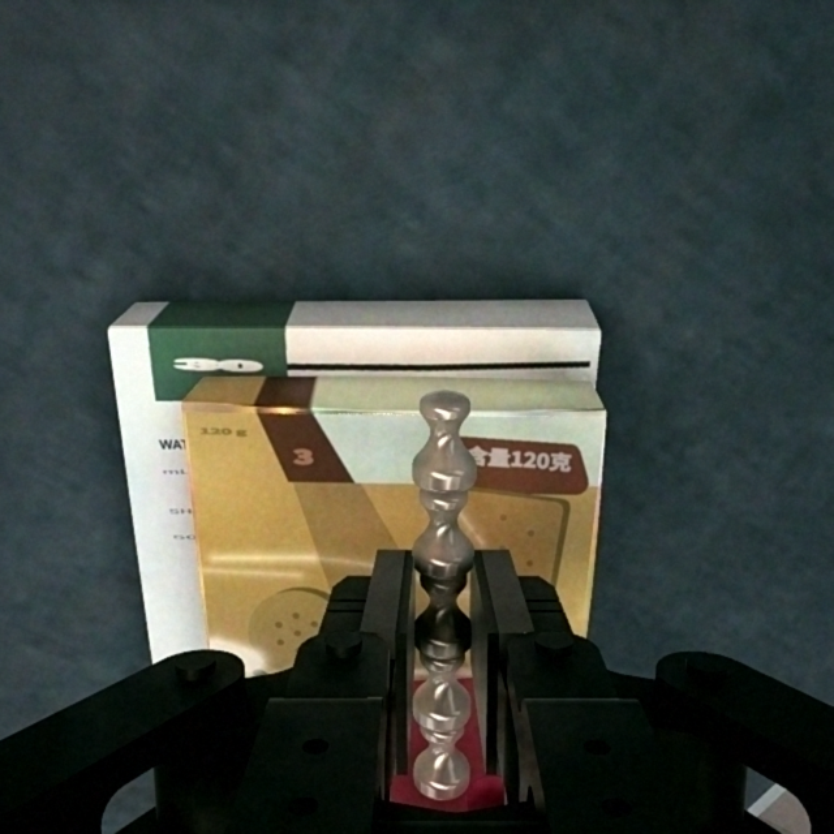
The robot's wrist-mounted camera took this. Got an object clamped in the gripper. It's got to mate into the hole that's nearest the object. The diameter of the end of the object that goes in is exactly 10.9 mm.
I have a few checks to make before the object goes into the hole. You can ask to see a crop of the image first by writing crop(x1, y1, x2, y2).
crop(360, 524, 670, 834)
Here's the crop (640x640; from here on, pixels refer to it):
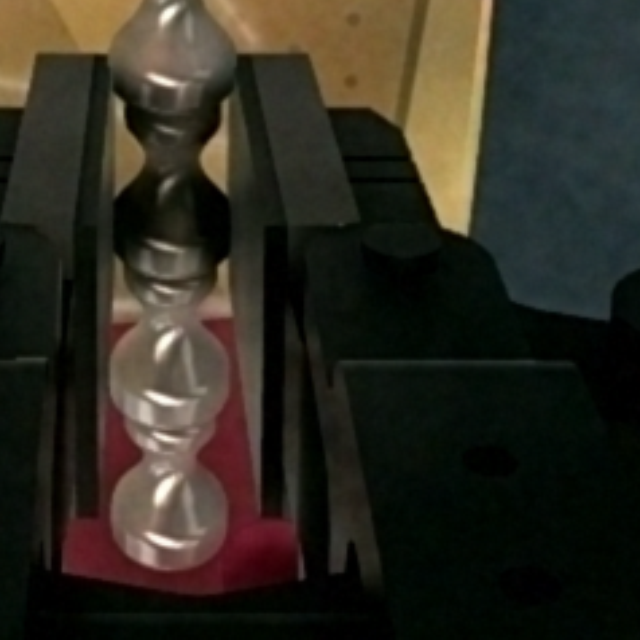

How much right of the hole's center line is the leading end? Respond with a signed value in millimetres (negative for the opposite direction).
-10.9

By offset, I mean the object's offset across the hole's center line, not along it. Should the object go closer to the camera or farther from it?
Farther

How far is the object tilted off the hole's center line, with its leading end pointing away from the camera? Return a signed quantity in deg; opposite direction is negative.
-3

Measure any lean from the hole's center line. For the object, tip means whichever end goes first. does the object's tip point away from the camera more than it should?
no
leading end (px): (169, 532)
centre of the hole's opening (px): (282, 571)
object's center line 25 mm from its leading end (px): (171, 312)
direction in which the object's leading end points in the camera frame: [0.00, 0.94, 0.35]
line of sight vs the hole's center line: 44 degrees
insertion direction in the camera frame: [0.00, 0.92, 0.39]
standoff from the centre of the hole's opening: 6.3 mm
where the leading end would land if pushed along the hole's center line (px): (168, 582)
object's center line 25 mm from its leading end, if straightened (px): (171, 320)
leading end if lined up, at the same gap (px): (284, 521)
